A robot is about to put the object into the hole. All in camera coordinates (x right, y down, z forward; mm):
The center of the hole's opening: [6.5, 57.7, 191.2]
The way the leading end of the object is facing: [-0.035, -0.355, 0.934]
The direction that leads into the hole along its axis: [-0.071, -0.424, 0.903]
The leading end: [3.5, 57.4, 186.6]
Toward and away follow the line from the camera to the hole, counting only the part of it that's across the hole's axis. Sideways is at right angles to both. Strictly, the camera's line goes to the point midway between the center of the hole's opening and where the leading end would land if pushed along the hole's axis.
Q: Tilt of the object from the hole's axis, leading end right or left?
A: Right

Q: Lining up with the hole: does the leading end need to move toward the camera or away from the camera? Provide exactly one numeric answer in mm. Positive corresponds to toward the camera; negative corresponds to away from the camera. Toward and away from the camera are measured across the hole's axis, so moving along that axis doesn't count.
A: -3

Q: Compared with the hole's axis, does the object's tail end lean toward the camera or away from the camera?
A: Toward

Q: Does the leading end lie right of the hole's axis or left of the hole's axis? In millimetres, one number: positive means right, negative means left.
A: -3
